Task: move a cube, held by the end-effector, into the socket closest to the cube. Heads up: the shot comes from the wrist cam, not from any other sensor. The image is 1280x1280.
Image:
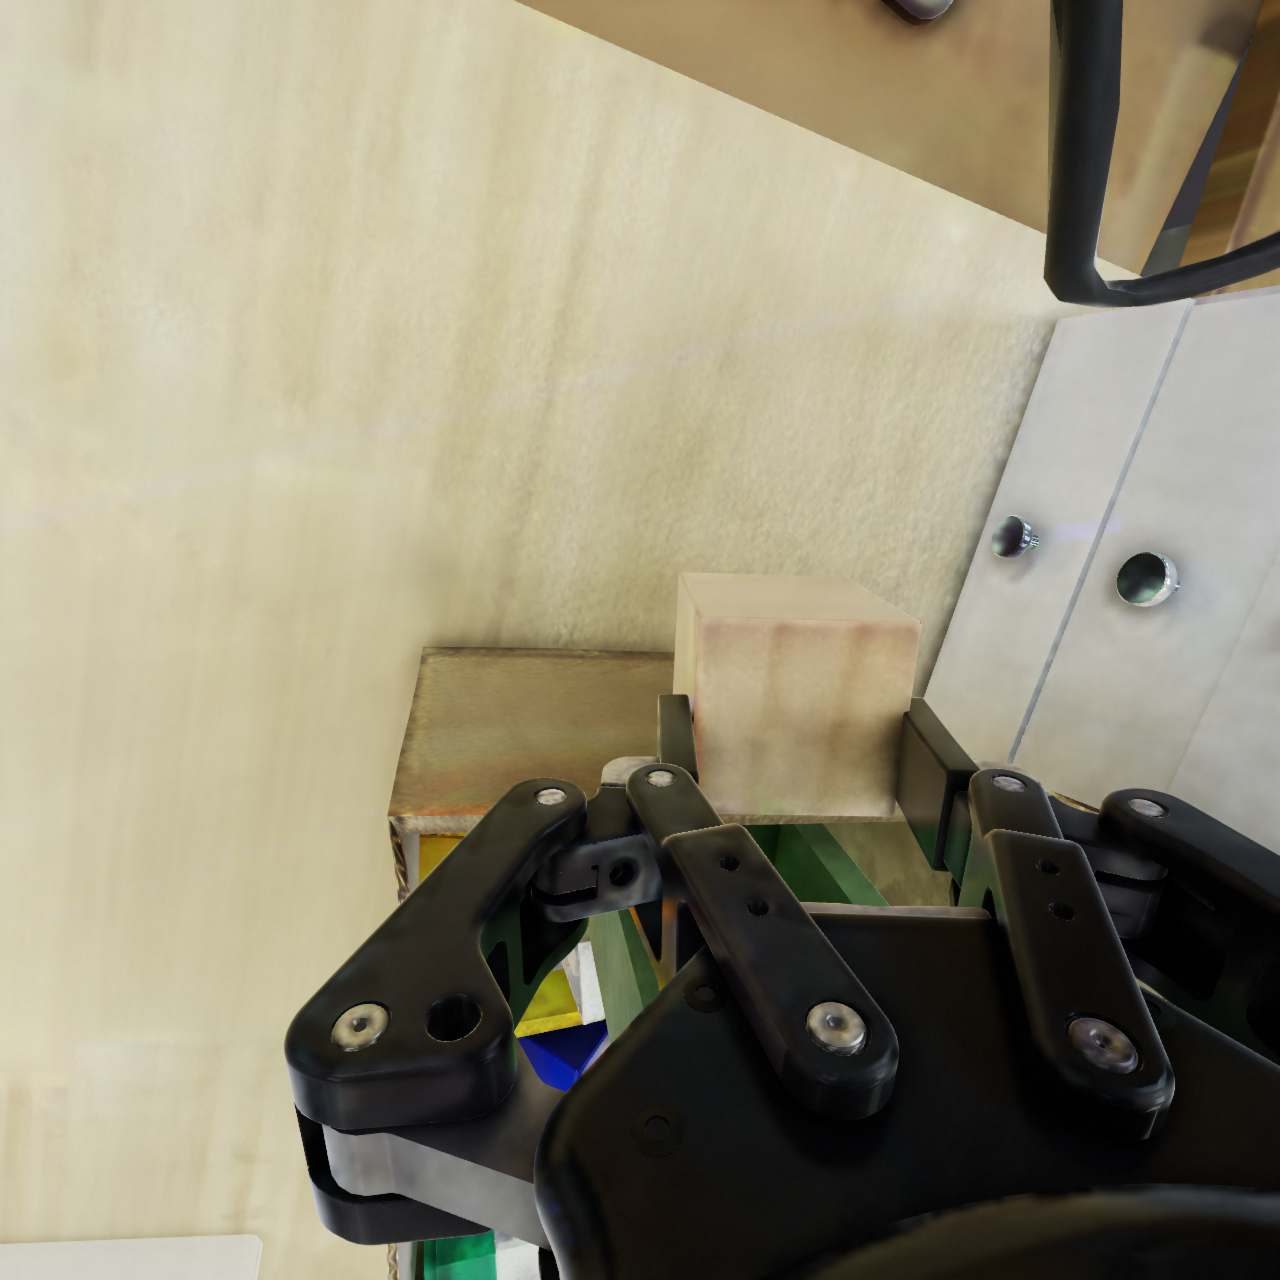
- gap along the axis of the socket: 28 mm
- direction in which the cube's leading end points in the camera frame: [-0.03, 0.96, 0.27]
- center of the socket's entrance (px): (736, 863)
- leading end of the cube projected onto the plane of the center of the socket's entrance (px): (754, 857)
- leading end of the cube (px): (768, 766)
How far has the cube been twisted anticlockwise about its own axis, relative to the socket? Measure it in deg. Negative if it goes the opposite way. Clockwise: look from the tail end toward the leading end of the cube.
-10
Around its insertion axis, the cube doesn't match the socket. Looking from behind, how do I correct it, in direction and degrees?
Counter-clockwise by 10°
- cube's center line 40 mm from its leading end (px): (782, 618)
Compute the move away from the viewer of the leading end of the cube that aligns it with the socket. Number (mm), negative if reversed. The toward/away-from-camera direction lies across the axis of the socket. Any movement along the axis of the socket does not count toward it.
-5
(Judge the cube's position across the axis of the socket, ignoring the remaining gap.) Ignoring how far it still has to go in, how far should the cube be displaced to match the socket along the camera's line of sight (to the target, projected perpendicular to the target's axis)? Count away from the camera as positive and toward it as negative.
-5 mm
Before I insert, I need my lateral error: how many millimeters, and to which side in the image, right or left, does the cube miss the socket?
5 mm, right
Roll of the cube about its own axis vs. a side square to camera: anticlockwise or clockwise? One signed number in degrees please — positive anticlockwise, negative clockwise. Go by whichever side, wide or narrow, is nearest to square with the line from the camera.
14
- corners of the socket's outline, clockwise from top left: (628, 814), (782, 809), (868, 924), (672, 937)
